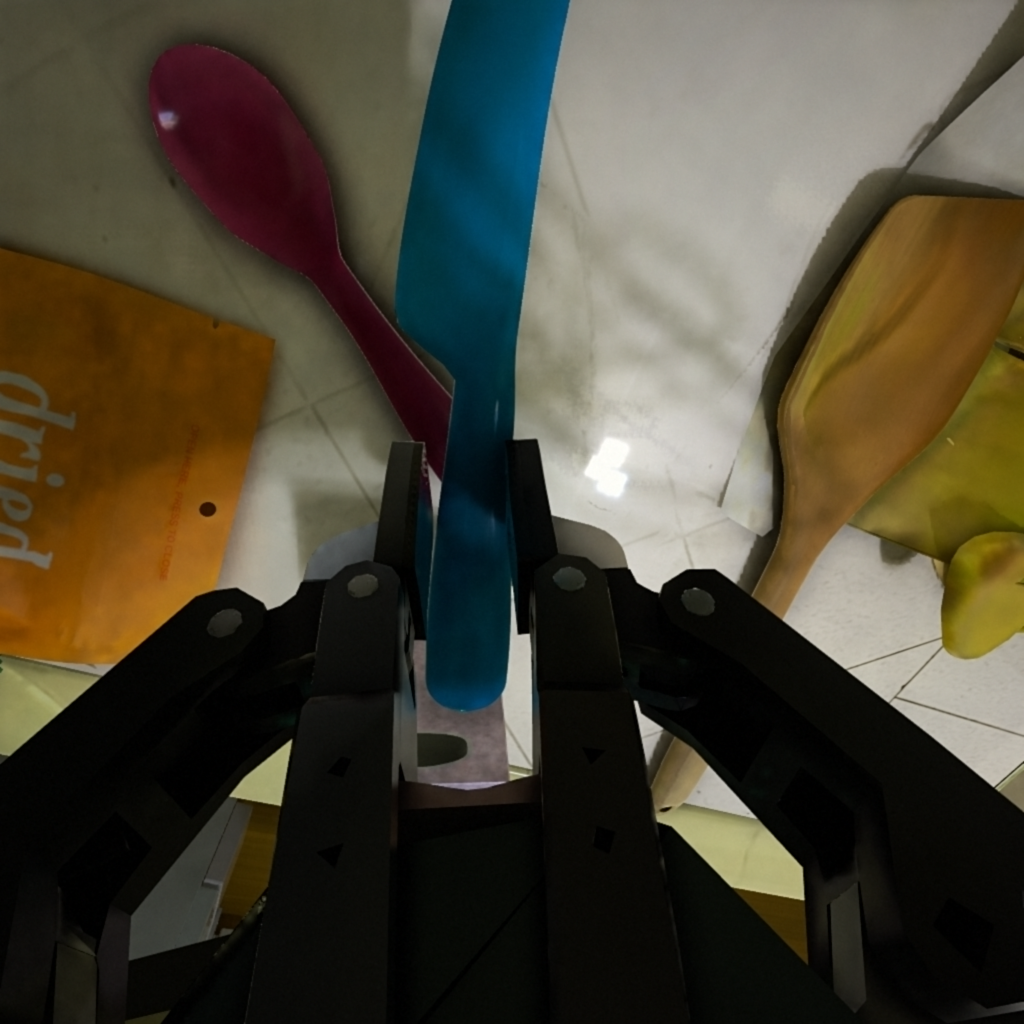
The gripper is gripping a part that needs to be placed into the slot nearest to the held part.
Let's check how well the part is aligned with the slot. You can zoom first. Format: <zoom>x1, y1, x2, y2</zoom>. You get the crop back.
<zoom>310, 370, 750, 810</zoom>
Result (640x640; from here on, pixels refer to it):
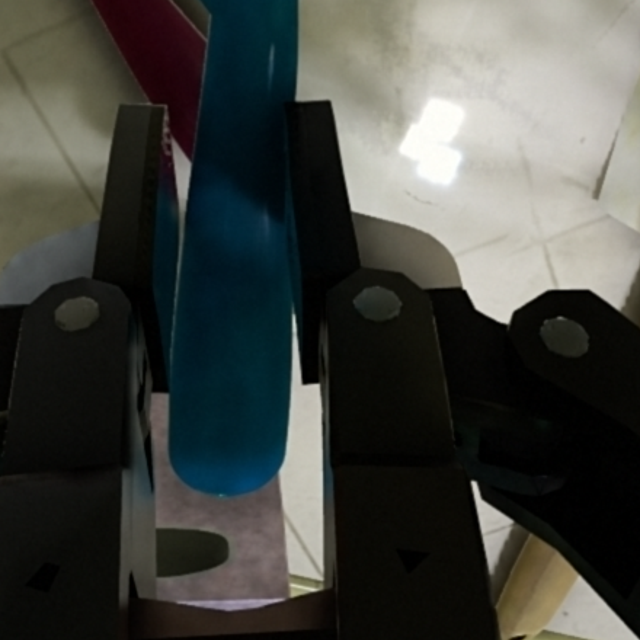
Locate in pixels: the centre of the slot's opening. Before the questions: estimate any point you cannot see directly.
x=161, y=552
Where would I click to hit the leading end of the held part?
x=226, y=489
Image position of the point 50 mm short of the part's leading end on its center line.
x=236, y=288
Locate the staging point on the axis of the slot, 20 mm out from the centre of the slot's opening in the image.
x=161, y=479
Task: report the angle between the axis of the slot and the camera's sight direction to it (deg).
39.3°
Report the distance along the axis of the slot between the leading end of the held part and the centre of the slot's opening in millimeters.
12.7 mm
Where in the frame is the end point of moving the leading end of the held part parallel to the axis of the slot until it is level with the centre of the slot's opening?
x=224, y=534
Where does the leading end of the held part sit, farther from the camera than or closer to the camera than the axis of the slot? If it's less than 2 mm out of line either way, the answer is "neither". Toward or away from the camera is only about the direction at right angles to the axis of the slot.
Farther
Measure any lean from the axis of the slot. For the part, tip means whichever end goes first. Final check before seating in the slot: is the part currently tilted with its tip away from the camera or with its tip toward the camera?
It is tilted with its tip 2.8° away from the camera.
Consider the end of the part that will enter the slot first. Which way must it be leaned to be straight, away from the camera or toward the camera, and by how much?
Toward the camera, 2.8°
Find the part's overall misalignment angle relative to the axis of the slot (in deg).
2.8°
